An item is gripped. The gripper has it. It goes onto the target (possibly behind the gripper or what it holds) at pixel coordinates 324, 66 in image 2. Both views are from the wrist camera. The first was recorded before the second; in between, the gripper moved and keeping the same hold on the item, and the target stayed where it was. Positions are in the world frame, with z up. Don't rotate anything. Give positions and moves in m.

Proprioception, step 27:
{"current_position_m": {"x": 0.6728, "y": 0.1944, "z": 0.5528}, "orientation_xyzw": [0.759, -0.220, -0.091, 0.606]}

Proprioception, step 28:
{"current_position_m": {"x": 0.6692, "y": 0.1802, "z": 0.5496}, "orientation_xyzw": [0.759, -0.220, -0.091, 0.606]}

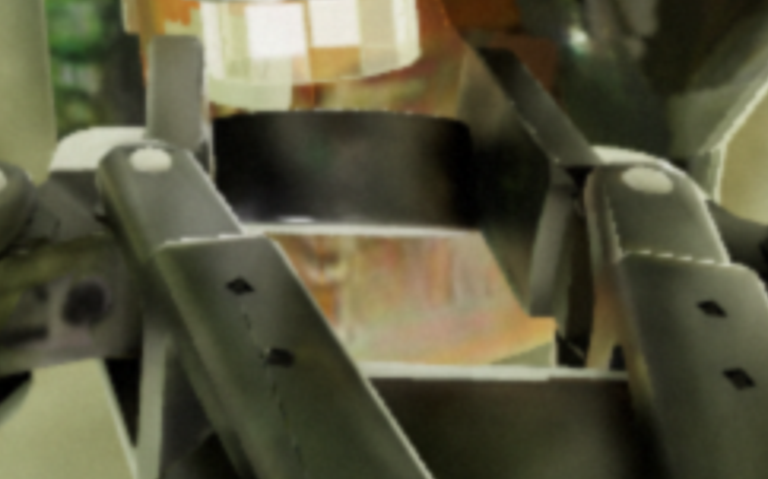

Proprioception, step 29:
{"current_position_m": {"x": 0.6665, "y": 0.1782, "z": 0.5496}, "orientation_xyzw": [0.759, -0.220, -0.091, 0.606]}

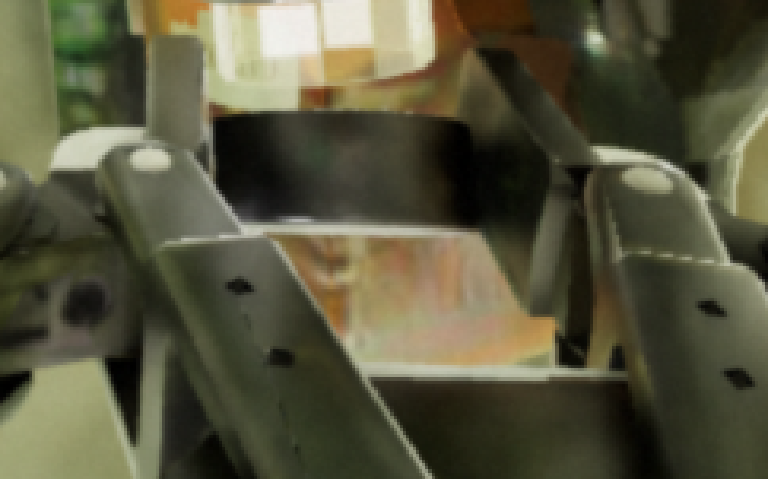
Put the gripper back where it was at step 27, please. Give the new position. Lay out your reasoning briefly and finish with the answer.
Now at {"x": 0.6665, "y": 0.1782, "z": 0.5496}
Move by {"x": 0.0063, "y": 0.0162, "z": 0.0032}
x: 0.6665 + 0.0063 = 0.6728
y: 0.1782 + 0.0162 = 0.1944
z: 0.5496 + 0.0032 = 0.5528
Answer: {"x": 0.6728, "y": 0.1944, "z": 0.5528}
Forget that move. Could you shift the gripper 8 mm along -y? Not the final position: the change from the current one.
{"x": 0.0000, "y": -0.0080, "z": 0.0000}
